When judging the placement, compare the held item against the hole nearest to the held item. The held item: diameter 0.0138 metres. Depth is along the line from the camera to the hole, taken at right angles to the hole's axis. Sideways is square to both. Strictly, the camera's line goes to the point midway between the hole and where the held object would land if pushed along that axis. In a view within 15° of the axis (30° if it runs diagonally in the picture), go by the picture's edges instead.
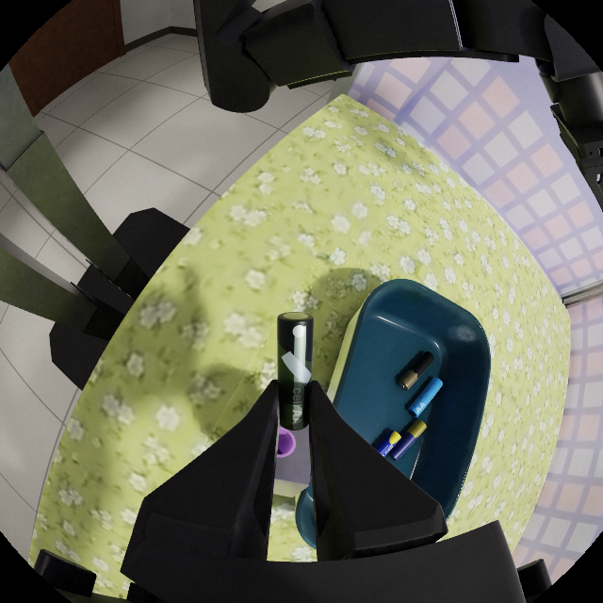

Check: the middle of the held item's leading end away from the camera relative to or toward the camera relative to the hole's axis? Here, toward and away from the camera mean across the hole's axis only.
Toward

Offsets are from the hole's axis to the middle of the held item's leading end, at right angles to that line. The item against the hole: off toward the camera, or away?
toward the camera

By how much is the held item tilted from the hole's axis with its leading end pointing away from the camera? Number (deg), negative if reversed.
-18

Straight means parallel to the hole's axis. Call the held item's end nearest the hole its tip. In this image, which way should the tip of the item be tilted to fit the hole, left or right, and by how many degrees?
Left, 21 degrees

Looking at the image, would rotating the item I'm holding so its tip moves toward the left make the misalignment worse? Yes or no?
No
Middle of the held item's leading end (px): (293, 423)
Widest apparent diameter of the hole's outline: 29 px
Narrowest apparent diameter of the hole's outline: 25 px
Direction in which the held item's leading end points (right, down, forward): [-0.02, 0.98, 0.21]
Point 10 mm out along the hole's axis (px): (282, 435)
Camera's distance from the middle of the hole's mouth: 15.5 cm
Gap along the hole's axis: 36.1 mm
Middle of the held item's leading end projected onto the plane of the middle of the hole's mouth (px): (278, 450)
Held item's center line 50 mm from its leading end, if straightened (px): (333, 352)
